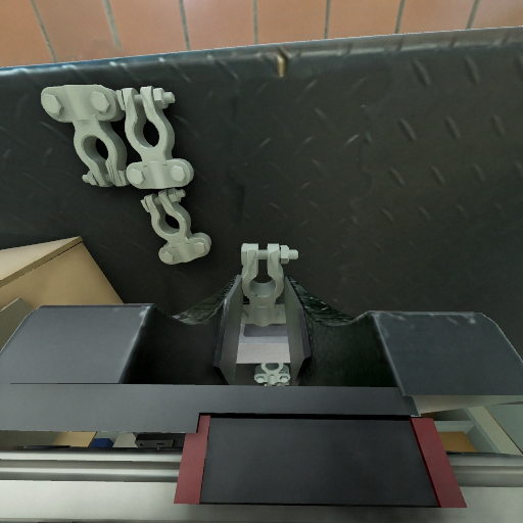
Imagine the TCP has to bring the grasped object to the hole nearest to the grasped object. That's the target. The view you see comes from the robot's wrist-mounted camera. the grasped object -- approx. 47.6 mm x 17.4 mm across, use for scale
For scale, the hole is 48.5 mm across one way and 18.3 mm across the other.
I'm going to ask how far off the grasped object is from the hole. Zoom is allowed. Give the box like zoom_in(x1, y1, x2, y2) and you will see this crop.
zoom_in(180, 200, 340, 360)
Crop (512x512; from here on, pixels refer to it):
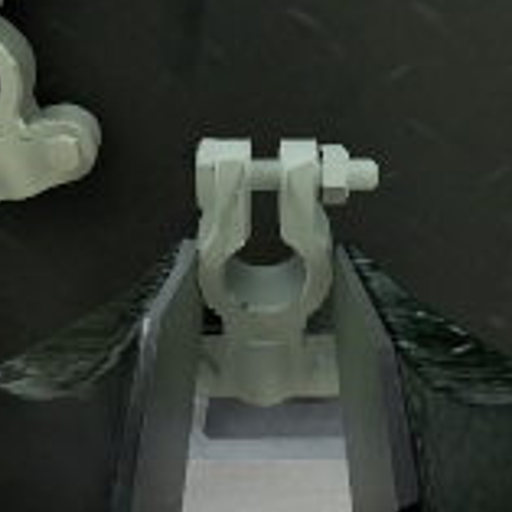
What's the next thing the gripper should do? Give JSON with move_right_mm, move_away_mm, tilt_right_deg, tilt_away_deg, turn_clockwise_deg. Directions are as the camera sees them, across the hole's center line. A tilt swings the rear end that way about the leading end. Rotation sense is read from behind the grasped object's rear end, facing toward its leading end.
{"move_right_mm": 7.5, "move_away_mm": 1.0, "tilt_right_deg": 0, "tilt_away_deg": -13, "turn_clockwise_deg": 1}
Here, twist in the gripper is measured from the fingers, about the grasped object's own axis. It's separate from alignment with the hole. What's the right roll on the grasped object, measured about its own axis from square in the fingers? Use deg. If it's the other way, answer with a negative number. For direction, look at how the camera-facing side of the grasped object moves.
1.1
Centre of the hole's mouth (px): (294, 403)
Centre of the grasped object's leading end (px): (263, 379)
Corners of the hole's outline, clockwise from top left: (199, 371), (386, 369), (396, 437), (194, 439)
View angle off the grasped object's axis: 43.1 degrees
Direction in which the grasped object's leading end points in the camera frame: [0.00, 0.85, 0.53]
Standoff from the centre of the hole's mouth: 13 mm
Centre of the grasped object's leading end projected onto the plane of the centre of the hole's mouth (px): (263, 406)
